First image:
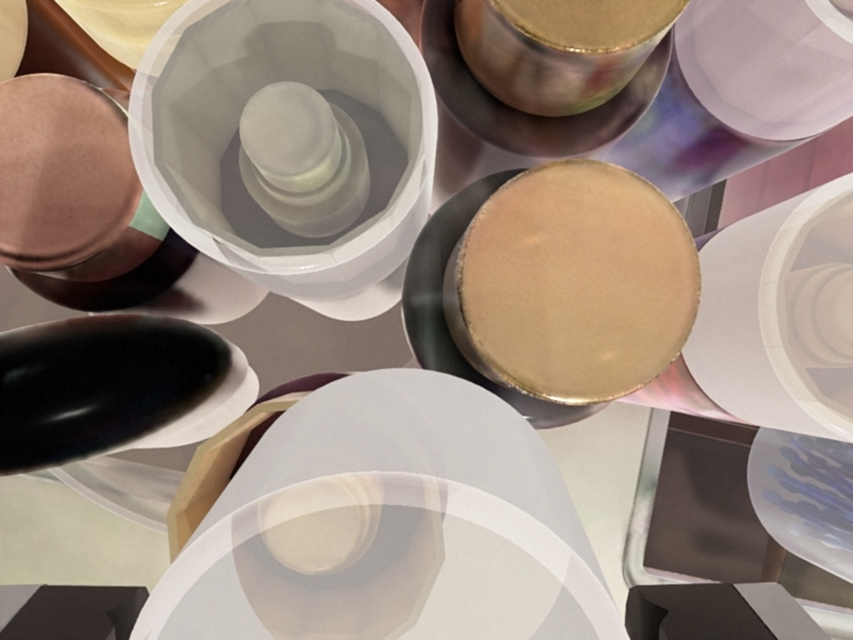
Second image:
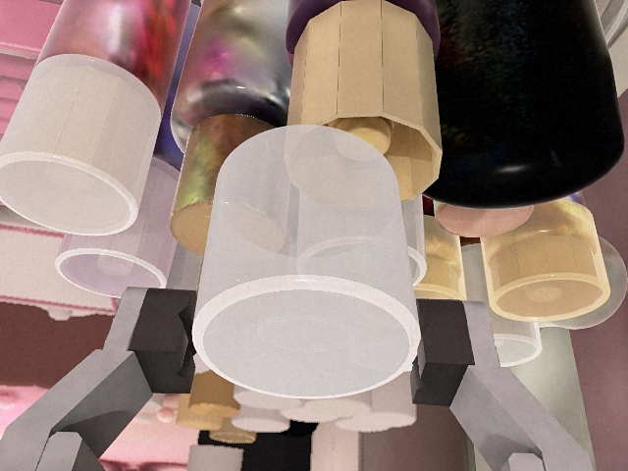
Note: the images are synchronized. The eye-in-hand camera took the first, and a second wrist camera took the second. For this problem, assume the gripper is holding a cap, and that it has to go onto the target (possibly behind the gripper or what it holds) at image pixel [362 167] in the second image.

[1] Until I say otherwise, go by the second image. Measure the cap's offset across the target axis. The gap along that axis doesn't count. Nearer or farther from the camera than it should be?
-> farther
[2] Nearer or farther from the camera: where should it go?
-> nearer
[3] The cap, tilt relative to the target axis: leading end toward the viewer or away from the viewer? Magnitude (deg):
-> Away, 11°
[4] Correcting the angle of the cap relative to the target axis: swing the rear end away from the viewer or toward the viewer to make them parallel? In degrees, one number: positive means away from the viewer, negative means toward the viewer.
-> 11
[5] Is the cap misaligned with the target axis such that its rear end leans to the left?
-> No
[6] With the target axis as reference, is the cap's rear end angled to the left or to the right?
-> Right
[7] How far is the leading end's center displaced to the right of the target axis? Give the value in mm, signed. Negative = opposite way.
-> -14.6
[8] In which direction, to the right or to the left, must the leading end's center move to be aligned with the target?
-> Right
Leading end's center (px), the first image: [401, 534]
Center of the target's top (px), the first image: [306, 536]
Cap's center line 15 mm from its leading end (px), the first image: [398, 581]
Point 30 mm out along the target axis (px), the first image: [281, 588]
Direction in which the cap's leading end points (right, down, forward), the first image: [0.00, -0.14, 0.99]
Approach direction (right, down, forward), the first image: [-0.04, 0.05, 1.00]
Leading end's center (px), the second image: [307, 198]
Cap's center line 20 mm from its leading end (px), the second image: [305, 256]
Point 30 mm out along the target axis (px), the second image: [361, 264]
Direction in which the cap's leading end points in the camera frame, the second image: [0.01, -0.74, 0.67]
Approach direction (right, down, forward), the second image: [0.05, -0.86, 0.51]
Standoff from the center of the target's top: 9.7 mm
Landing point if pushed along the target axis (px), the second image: [309, 170]
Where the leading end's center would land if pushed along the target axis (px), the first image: [401, 521]
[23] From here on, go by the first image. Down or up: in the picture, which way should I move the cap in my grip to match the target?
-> down
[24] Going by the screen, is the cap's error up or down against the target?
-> The error is up on the screen.
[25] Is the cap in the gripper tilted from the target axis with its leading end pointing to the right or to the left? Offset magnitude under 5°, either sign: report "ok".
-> ok
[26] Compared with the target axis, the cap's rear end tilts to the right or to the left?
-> Left
